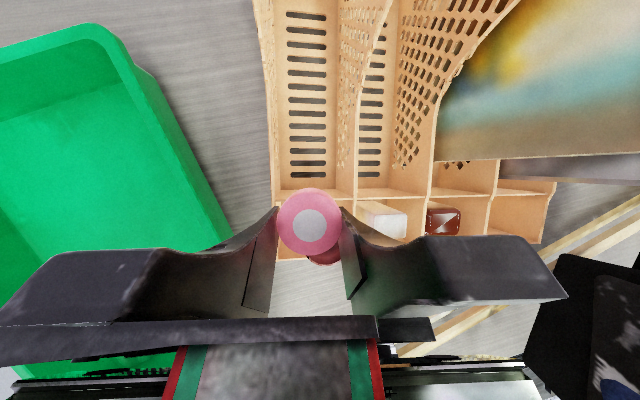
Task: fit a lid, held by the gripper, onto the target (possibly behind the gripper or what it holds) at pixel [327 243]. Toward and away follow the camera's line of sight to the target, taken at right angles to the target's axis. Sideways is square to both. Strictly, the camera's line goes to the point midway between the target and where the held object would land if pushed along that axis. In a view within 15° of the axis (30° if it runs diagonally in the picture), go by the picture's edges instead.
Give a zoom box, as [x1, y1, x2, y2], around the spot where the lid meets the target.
[190, 110, 400, 320]
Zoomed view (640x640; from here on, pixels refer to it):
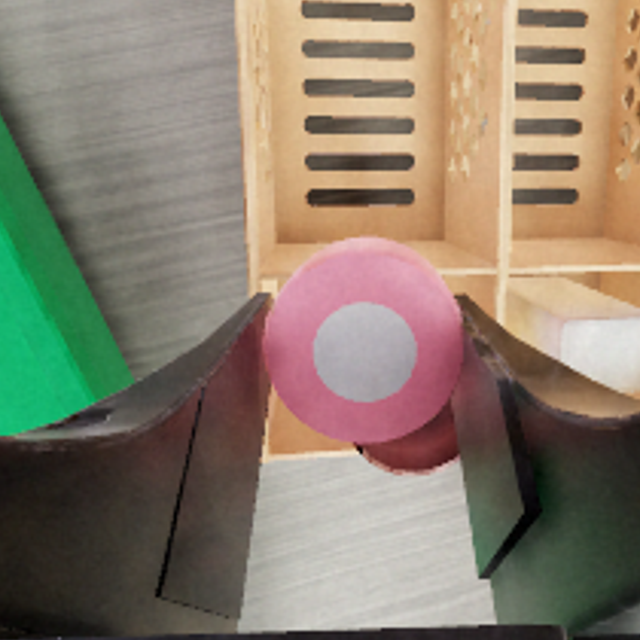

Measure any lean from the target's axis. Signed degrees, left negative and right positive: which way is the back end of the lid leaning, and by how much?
-6°

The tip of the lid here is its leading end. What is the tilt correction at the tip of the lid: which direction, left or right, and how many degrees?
Left, 6°

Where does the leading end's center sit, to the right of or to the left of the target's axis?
Left

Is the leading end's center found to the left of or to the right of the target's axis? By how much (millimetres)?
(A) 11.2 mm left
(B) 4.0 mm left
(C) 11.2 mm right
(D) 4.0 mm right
B

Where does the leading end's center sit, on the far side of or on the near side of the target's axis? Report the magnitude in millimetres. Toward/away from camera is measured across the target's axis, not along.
29.6 mm to the near side
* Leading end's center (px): [367, 323]
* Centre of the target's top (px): [418, 407]
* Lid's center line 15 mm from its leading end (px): [365, 339]
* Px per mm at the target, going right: 3.6
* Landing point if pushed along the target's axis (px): [365, 317]
